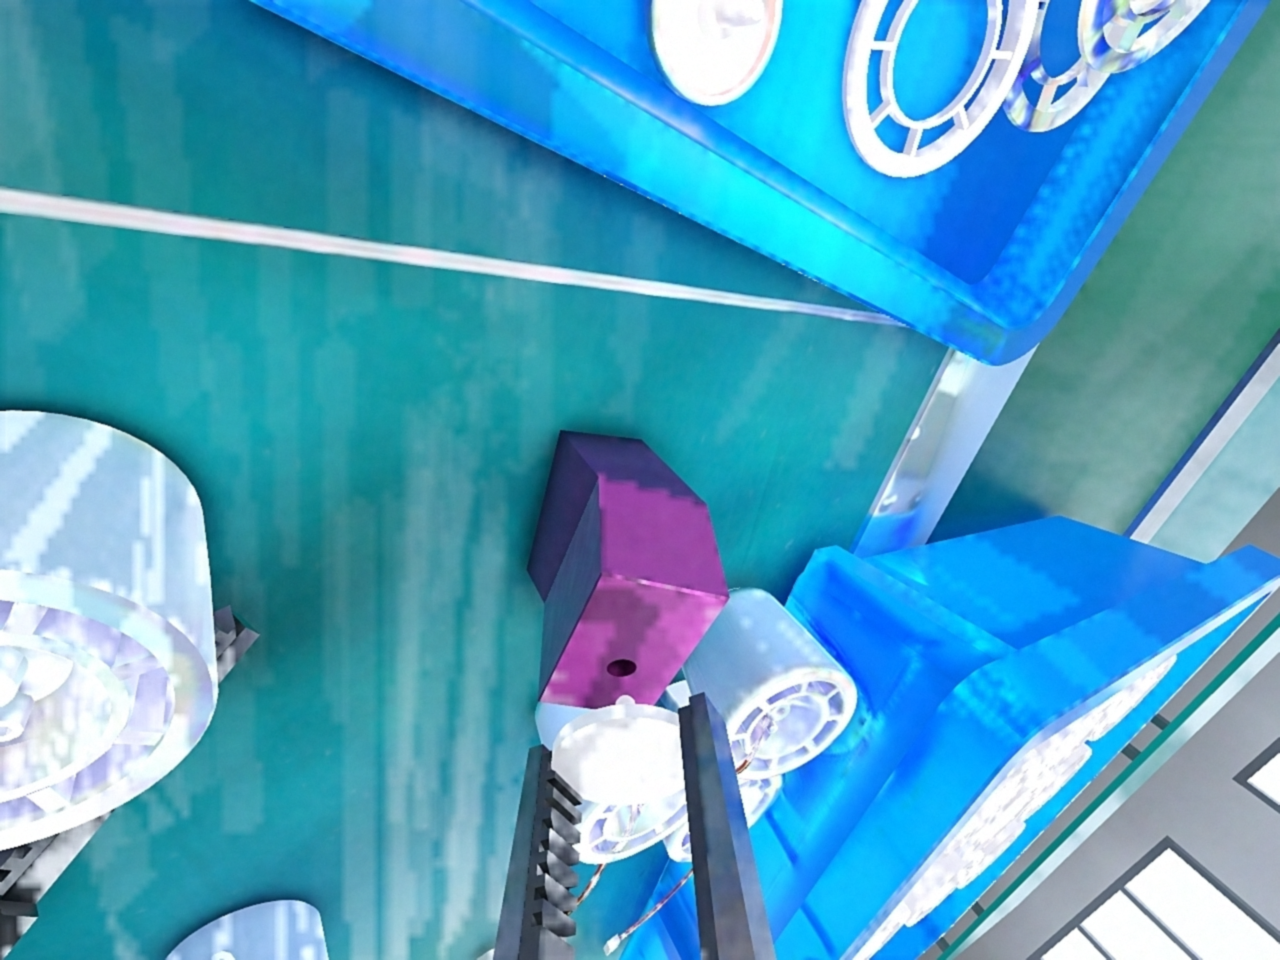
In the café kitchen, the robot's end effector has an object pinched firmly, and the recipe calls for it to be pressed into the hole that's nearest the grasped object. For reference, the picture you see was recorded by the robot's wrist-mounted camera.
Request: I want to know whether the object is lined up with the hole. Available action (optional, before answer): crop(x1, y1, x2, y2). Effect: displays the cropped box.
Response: crop(560, 570, 760, 770)
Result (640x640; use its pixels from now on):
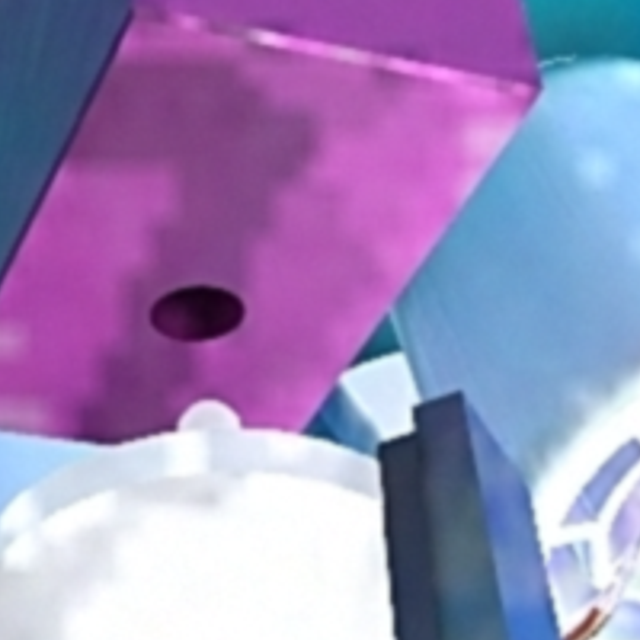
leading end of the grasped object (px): x=208, y=414
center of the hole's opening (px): x=197, y=314
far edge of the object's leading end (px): x=209, y=434
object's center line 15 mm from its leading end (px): x=215, y=606
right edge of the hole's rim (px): x=245, y=310
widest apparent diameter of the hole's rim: 96 px
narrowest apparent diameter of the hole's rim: 55 px
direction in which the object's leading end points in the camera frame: [-0.05, -0.54, 0.84]
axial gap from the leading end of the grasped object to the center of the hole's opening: 9.7 mm
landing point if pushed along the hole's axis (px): x=202, y=299
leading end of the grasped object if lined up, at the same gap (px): x=203, y=428

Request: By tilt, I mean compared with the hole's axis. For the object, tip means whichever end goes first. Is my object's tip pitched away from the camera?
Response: Yes.

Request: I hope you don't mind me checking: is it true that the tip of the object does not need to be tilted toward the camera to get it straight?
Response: No

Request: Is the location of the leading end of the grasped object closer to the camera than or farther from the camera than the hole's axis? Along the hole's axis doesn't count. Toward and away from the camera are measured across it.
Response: closer
